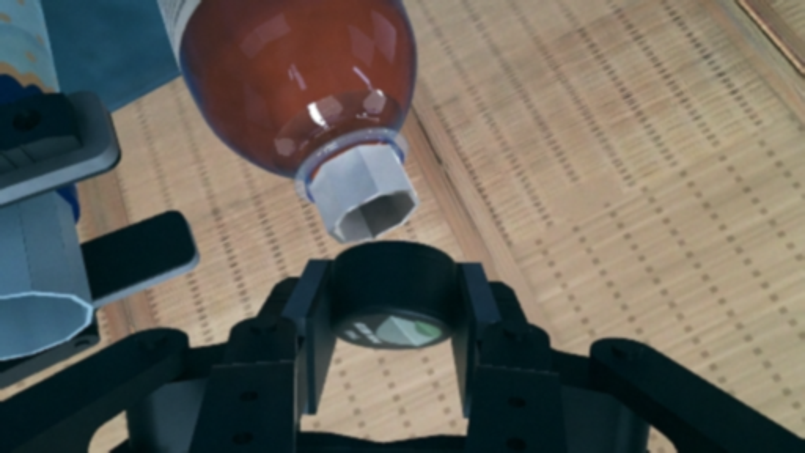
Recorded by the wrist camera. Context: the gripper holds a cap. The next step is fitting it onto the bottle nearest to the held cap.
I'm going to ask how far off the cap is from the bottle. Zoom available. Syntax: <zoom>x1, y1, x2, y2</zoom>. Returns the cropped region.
<zoom>250, 190, 490, 430</zoom>
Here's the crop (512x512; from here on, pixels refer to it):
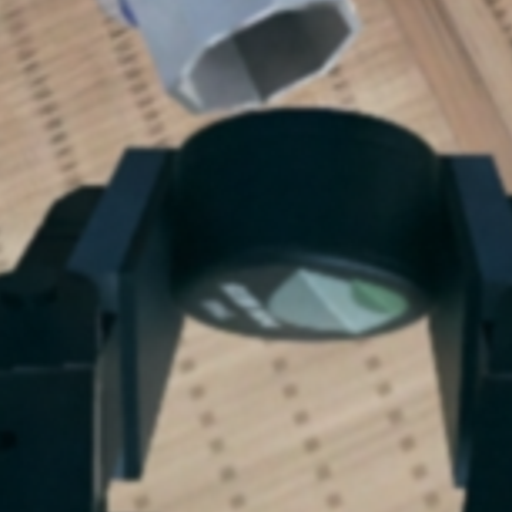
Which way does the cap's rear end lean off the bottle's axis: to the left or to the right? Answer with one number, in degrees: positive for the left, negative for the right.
23.4
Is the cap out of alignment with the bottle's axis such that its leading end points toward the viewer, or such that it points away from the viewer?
Away
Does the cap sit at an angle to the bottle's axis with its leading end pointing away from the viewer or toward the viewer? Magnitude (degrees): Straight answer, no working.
7.1° away
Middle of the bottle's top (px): (268, 59)
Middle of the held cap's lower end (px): (307, 164)
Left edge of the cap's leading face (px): (180, 172)
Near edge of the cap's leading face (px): (287, 104)
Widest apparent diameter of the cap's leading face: 264 px
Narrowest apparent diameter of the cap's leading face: 109 px
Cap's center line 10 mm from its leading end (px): (305, 246)
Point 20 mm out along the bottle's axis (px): (335, 207)
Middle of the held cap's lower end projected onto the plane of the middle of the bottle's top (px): (264, 69)
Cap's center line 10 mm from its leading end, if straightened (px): (342, 240)
